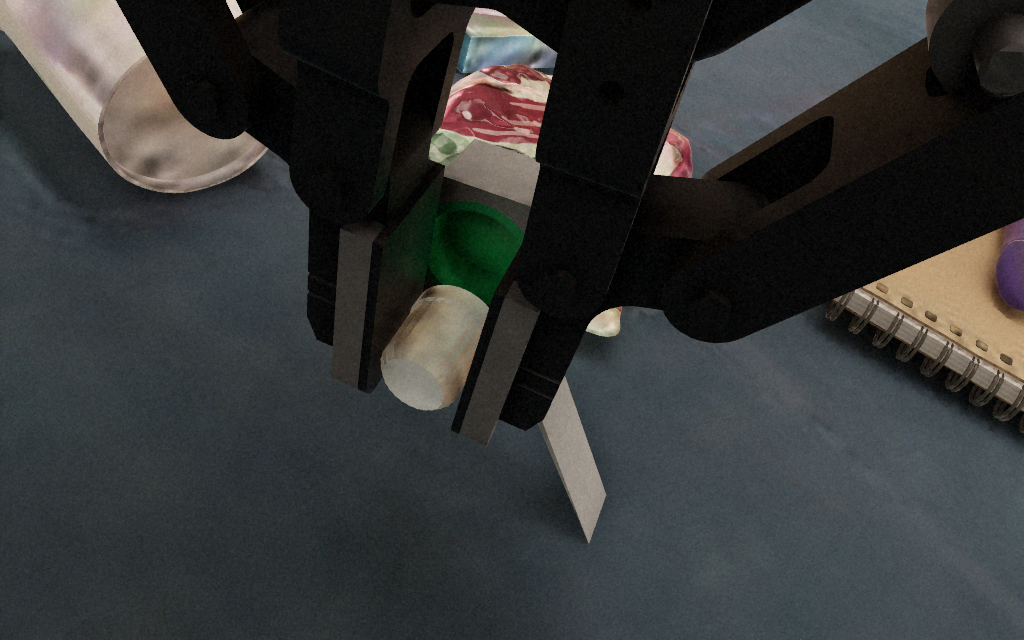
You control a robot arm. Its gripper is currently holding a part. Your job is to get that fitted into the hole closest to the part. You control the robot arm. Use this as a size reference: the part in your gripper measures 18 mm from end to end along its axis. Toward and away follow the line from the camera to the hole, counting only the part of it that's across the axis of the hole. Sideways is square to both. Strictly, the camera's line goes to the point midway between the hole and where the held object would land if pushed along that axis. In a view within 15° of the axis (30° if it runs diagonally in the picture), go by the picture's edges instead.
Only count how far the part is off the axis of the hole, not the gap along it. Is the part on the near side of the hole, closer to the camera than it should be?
No
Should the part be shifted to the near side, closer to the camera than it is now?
Yes
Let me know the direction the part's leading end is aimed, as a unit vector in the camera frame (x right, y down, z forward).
[0.38, -0.63, 0.68]
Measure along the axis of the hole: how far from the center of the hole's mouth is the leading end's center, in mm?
6.6 mm
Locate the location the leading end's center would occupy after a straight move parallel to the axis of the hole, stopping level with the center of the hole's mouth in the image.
(471, 298)
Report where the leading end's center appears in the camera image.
(457, 318)
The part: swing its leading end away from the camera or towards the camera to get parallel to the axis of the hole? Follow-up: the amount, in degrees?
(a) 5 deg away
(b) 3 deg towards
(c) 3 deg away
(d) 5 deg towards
a
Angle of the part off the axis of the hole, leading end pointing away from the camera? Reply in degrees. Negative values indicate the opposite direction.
-5
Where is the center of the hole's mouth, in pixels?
(474, 258)
